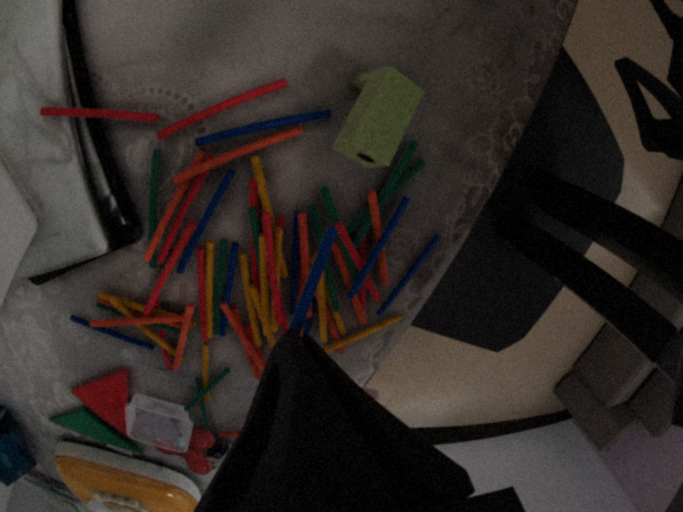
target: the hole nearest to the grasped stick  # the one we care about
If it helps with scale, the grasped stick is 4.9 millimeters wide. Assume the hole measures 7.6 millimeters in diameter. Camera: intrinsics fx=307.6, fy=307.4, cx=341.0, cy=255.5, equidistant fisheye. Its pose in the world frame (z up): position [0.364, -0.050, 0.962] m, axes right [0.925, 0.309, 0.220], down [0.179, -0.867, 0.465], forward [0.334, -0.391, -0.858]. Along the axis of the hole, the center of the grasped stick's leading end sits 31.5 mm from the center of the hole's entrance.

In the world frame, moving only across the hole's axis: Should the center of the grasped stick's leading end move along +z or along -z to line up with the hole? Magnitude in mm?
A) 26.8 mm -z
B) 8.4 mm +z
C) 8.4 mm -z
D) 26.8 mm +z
B

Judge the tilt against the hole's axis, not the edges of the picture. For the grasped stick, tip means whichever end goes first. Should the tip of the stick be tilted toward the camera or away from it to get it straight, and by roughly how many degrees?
Toward the camera, 22°

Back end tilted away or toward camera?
toward

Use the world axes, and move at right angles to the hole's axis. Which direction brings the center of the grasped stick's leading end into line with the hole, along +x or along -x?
-x

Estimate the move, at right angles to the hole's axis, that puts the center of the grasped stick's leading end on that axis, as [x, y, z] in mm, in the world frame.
[-3.0, 3.2, 8.4]

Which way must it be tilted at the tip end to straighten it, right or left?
right

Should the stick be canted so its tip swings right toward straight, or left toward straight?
Right

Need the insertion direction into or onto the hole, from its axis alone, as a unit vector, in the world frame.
[0.21, 0.94, -0.28]

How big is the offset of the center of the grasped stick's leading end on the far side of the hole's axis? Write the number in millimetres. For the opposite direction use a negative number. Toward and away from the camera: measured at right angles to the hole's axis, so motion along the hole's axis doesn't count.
9.5

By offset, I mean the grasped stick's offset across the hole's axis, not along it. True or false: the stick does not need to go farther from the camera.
True
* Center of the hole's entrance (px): (365, 158)
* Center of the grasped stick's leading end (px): (332, 228)
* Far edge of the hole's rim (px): (364, 160)
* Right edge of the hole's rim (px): (373, 162)
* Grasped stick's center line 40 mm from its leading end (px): (299, 317)
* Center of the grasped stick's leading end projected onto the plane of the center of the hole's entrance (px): (363, 163)
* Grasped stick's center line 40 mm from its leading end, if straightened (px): (294, 311)
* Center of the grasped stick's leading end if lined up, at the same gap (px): (332, 228)
